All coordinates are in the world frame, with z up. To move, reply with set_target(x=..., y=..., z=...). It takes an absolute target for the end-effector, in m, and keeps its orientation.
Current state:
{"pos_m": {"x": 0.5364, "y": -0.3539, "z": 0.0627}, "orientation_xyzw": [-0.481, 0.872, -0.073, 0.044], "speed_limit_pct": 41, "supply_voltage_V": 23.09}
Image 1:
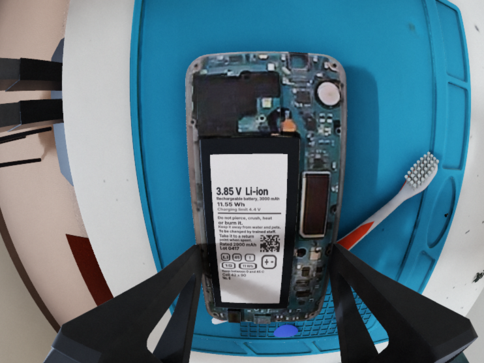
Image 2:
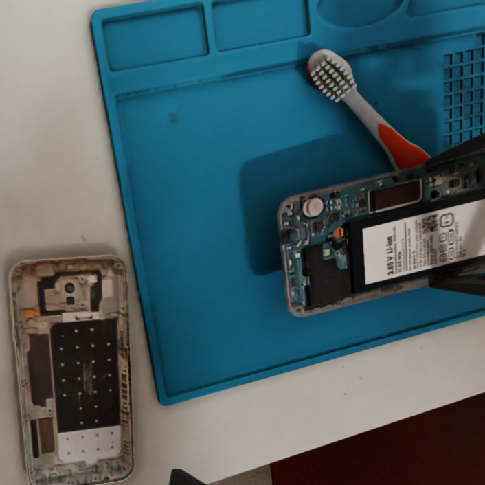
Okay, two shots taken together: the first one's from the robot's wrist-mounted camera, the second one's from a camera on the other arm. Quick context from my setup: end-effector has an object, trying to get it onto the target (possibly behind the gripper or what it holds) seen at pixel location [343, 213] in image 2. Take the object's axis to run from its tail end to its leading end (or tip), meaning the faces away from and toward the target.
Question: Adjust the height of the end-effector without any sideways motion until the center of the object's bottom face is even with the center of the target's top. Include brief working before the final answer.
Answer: Now at {"x": 0.5364, "y": -0.3539, "z": 0.0627}
Move by {"x": 0.0000, "y": 0.0000, "z": -0.0246}
x: 0.5364 + 0.0000 = 0.5364
y: -0.3539 + 0.0000 = -0.3539
z: 0.0627 - 0.0246 = 0.0381
=> set_target(x=0.5364, y=-0.3539, z=0.0381)
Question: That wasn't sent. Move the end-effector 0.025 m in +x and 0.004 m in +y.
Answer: set_target(x=0.5614, y=-0.3499, z=0.0627)
